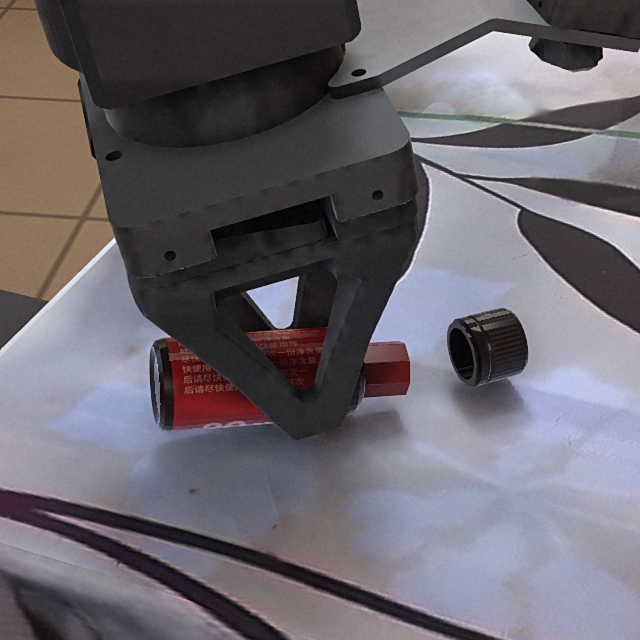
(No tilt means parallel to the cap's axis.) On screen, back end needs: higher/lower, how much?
Lower, 10°
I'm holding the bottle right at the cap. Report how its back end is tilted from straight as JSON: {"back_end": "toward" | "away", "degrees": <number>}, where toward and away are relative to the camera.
{"back_end": "away", "degrees": 3}
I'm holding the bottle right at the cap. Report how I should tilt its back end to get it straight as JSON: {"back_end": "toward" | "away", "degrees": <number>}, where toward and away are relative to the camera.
{"back_end": "toward", "degrees": 3}
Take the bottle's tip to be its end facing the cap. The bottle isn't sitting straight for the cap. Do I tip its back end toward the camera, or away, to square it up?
Toward
